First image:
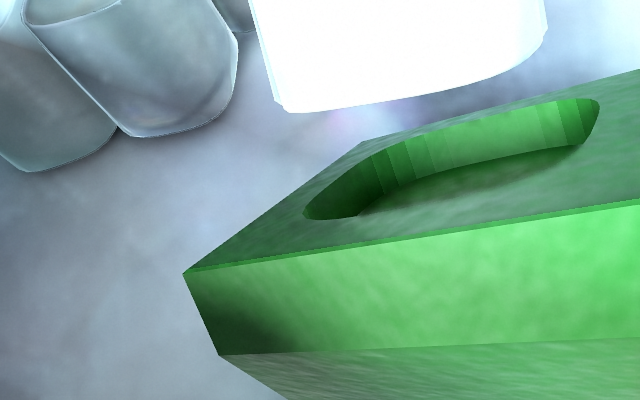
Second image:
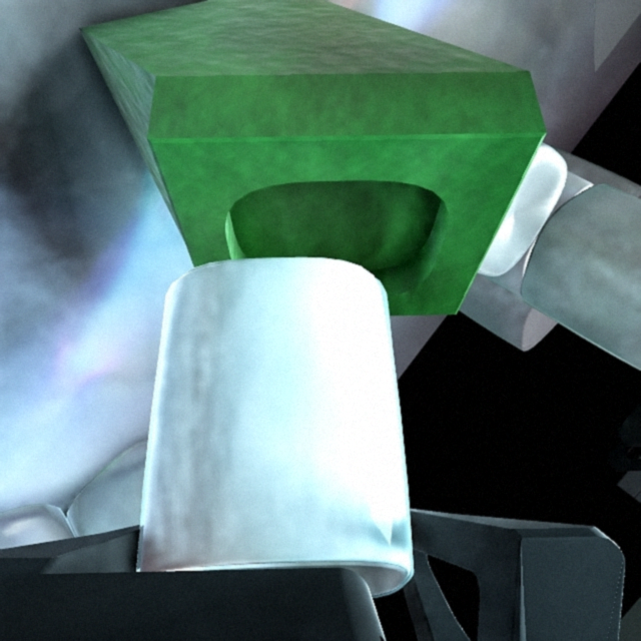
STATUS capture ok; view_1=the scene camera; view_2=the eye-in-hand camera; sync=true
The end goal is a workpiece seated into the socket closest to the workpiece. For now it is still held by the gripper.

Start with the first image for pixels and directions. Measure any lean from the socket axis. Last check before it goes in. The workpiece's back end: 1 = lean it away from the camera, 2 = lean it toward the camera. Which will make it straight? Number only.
1
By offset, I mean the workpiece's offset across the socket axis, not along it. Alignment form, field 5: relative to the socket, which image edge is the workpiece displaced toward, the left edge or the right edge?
Left edge
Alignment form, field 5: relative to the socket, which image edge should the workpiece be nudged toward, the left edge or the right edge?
Right edge
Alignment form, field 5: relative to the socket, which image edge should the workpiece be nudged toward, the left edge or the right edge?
Right edge
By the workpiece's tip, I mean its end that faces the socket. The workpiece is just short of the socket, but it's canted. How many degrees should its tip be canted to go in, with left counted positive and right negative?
-6.1°
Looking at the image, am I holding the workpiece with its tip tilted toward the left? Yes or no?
Yes
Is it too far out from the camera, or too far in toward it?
Too far out from the camera, 23.4 mm.
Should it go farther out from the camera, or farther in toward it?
Farther in toward the camera, 23.4 mm.
